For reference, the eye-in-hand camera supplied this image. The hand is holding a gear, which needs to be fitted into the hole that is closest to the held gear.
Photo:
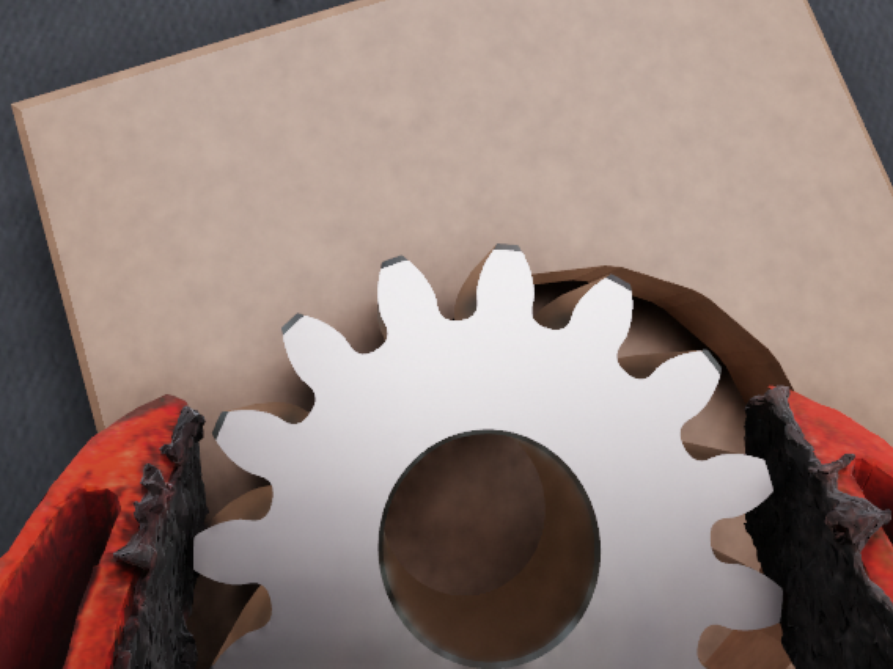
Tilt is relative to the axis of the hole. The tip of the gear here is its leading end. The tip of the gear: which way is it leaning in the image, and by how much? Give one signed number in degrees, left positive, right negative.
-3°
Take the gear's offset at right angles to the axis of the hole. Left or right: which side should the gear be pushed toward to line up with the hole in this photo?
right
